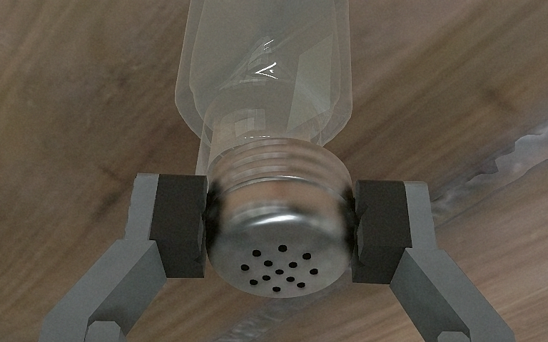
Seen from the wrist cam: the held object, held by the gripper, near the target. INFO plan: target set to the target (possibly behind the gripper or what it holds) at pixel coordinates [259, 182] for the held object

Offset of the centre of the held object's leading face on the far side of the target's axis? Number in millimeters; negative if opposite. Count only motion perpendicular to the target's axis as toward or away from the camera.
-2
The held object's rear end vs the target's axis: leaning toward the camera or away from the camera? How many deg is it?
0°
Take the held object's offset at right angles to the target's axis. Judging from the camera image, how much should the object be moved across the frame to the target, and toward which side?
5 mm toward the left
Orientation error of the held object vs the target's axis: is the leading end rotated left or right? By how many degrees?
Left, 1°
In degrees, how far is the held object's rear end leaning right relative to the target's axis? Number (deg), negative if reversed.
+1
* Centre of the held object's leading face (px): [280, 190]
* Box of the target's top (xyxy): [195, 135, 321, 222]
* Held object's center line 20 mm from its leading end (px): [279, 262]
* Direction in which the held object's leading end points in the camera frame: [0.01, -0.71, 0.70]
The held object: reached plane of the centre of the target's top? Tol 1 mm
No
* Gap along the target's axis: 5 mm
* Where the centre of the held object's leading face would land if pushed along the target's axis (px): [280, 176]
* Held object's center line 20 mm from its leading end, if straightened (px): [278, 261]
